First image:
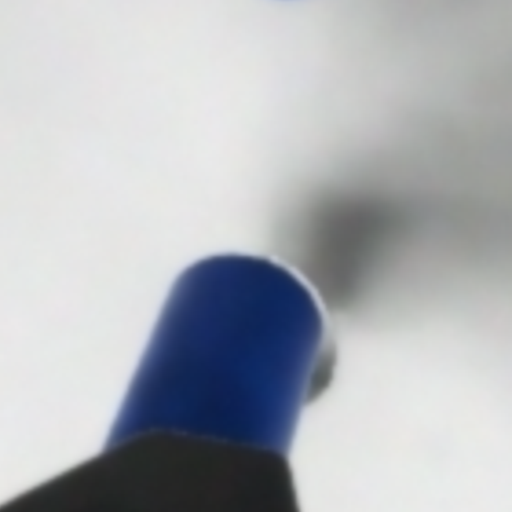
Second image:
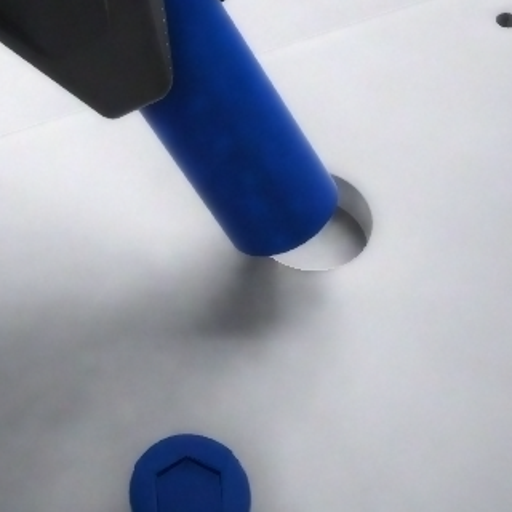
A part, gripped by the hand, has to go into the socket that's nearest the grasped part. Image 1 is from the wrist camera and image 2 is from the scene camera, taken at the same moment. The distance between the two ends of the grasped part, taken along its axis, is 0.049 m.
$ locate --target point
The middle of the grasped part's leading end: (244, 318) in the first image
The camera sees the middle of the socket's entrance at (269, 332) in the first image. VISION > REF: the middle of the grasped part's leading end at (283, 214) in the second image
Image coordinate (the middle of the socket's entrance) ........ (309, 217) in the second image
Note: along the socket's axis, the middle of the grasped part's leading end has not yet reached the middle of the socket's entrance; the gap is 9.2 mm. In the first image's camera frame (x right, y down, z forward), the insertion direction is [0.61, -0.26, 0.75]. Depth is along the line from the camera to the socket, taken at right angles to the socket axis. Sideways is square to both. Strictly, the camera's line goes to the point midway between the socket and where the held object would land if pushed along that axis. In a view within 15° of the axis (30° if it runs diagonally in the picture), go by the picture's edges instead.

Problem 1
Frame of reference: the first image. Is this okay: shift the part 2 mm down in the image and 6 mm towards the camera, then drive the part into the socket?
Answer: Not yet. That move goes the wrong way. Swing the part's back end 26.5 degrees up in the image and 15.2 degrees away from the camera, pivoting on its leading end. Move the part 2 mm down in the image and 6 mm away from the camera. Then guide it straight in.
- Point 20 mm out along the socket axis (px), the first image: (140, 395)
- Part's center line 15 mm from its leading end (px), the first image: (210, 414)
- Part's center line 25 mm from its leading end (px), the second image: (191, 75)
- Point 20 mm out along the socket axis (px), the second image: (313, 130)
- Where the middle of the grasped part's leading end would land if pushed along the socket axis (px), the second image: (283, 251)
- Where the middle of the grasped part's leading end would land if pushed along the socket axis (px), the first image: (300, 292)
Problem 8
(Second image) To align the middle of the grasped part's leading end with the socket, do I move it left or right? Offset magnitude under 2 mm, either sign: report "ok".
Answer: Right
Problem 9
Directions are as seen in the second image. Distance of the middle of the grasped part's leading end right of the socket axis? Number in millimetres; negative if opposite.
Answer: -3
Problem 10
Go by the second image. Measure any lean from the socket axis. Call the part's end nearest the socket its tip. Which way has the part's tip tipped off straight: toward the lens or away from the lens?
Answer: Toward the lens, by 13.0°.
